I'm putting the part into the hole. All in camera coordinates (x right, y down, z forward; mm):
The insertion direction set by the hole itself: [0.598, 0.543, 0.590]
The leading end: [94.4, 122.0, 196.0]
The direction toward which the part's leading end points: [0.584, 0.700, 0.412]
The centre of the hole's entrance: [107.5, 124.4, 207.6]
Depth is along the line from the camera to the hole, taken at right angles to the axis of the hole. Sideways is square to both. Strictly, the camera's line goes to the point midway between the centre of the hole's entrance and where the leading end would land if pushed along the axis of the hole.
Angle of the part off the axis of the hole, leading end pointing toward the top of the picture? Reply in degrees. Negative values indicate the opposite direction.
-10

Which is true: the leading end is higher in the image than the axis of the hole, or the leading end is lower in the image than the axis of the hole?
Lower

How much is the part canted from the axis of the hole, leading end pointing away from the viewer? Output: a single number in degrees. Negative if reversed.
-9
